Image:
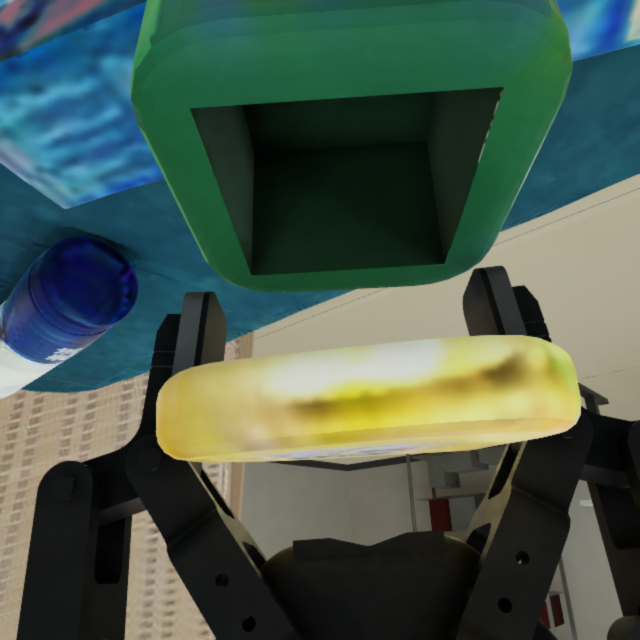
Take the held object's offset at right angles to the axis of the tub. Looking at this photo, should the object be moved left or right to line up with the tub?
It should be moved right.
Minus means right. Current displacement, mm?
1.0 mm
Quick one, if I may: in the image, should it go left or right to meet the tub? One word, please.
right
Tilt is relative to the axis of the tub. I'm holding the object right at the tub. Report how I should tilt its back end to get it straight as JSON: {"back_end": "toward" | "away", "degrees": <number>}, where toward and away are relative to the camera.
{"back_end": "toward", "degrees": 7}
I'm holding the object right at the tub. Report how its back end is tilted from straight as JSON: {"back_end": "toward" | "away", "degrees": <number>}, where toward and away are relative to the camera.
{"back_end": "away", "degrees": 7}
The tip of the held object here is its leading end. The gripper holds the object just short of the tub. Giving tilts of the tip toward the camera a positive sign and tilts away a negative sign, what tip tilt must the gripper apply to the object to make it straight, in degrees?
-7°
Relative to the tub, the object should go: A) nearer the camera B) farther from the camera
A
